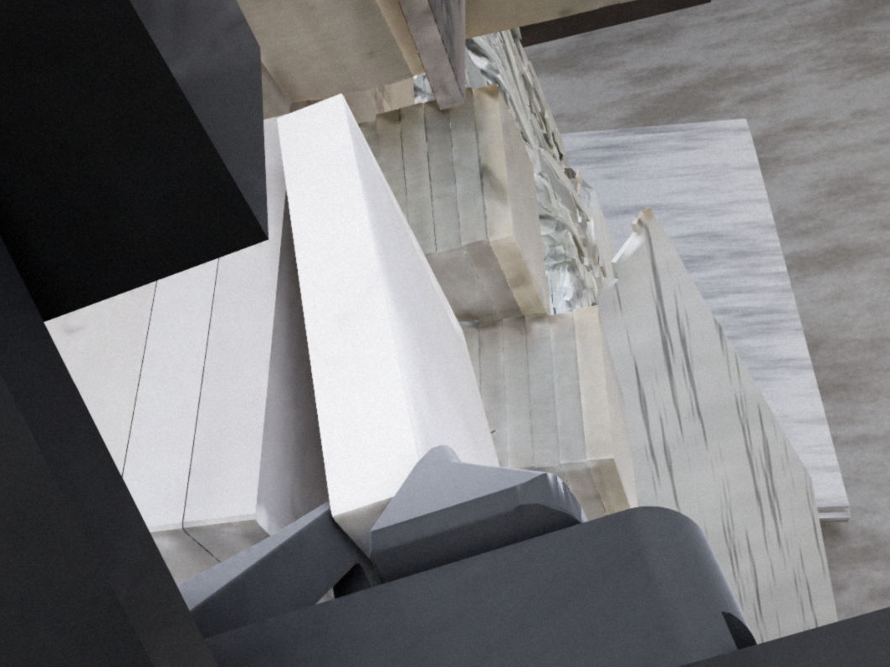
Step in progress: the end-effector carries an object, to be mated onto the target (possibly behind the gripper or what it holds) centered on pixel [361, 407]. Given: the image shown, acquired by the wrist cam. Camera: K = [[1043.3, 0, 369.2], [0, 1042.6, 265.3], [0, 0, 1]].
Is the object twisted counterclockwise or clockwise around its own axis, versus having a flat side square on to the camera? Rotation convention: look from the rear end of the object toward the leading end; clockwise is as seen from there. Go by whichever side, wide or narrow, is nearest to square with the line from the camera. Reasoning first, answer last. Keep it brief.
Across its leading end, its midline runs from (352, 241) to (429, 625)
Square to the camera, that would run from (315, 195) to (459, 629)
So it's rolled about 33° clockwise
Answer: Clockwise
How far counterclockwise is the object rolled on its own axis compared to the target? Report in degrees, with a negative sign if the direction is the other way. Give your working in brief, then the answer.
Across its leading end, its midline runs from (352, 241) to (429, 625)
Matched to the target, that would run from (350, 238) to (431, 627)
So it's rolled about 1° clockwise
Answer: -1
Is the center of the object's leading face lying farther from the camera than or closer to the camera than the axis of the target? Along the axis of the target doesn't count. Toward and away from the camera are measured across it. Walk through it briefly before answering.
Leading end at (385, 406), target at (361, 407)
Gap along the axis ≈ 12.9 mm
Pushed straight on, it lands at (329, 414)
Its miss has a component of 32.2 px closer to the camera
Scale that way ≈ 1.41 px/mm
Offset = 32.2 / 1.41 = 22.8 mm
Answer: Closer
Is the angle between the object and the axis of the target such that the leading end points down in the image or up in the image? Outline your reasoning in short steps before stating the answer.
Leading end at (385, 406)
10 mm back along its center line: (428, 391)
If it were straight, that would be at (429, 399)
The difference has a component of 7.9 px up in the image
At about 4.68 px/mm, that's 7.9 / 4.68 = 1.7 mm
Its rear end leans asin(1.7 / 10) = 10° that way, so its leading end points down in the image
Answer: Down
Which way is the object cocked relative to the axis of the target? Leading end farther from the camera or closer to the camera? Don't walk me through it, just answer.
Closer
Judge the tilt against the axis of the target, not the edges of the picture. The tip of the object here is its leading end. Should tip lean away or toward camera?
away
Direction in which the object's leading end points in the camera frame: [-0.93, 0.33, 0.16]
